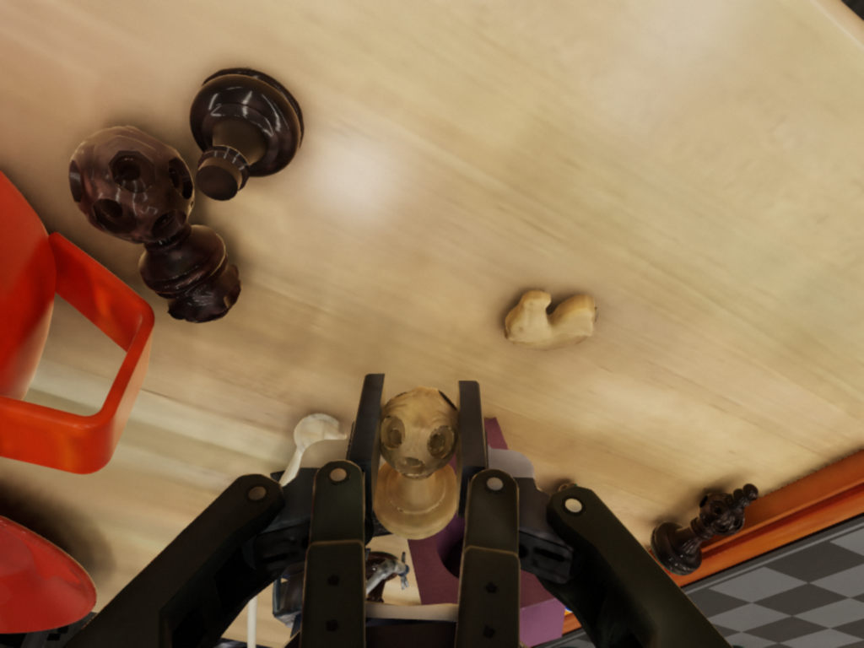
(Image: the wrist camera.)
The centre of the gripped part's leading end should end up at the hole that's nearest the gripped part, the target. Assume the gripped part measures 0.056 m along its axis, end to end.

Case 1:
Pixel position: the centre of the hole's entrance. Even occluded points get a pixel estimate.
[479, 539]

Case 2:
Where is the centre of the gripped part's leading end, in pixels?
[415, 499]

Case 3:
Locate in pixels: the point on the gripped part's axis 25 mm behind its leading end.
[418, 463]

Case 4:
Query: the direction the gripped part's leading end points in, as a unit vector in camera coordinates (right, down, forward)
[-0.05, 0.69, 0.72]

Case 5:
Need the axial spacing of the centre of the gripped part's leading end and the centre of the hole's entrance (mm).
36.1

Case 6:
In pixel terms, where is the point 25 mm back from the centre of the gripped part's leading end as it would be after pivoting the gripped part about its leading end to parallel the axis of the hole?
[405, 462]

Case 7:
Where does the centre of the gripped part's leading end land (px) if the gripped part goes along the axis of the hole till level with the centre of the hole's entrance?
[427, 543]

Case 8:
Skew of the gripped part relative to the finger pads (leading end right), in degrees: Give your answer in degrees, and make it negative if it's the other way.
-1

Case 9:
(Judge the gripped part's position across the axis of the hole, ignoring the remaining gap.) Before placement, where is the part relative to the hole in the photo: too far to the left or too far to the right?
It's too far to the left.

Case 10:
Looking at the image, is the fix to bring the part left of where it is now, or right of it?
The fix is to bring it right.

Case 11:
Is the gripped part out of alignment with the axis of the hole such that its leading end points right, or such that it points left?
left

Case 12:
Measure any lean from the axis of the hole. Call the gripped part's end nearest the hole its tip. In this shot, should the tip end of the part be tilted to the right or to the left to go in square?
It should be tilted to the right.

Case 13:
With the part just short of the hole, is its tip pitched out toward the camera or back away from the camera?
Back away from the camera

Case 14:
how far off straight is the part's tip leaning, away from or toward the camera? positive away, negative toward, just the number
+3°
